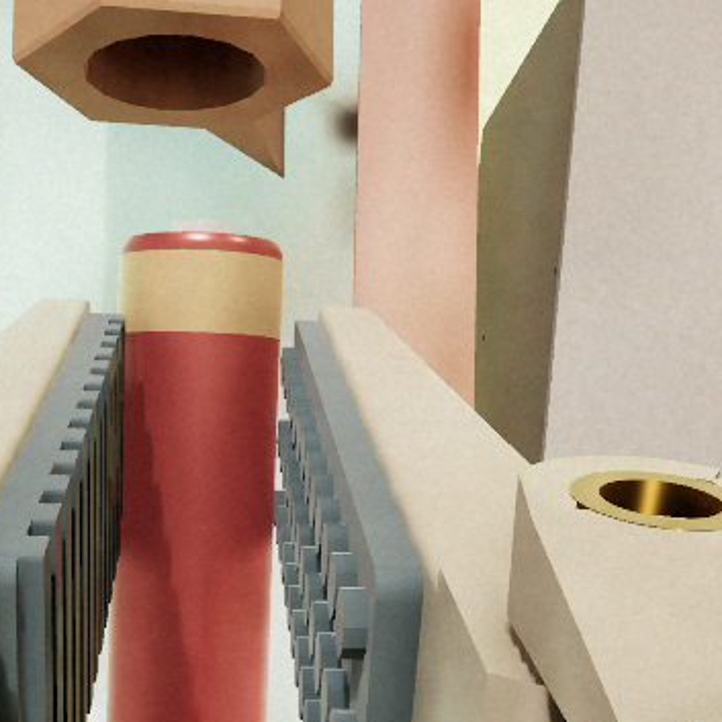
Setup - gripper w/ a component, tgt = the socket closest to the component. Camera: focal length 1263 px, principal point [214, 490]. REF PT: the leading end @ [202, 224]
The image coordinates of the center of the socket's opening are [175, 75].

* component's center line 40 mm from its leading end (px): [187, 690]
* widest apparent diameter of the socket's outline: 183 px
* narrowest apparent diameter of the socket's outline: 75 px
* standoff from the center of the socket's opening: 11 mm
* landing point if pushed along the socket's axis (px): [204, 101]
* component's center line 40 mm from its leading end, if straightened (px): [194, 700]
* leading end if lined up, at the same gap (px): [172, 203]
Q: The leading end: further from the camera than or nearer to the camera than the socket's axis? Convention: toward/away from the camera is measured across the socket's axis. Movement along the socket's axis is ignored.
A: further
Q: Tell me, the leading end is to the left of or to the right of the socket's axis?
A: right
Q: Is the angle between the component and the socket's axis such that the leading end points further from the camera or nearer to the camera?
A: nearer
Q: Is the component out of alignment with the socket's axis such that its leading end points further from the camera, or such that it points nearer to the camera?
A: nearer
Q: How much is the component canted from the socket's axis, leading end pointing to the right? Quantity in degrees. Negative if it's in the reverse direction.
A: 1
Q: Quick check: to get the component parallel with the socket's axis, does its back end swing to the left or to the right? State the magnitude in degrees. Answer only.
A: right, 1°
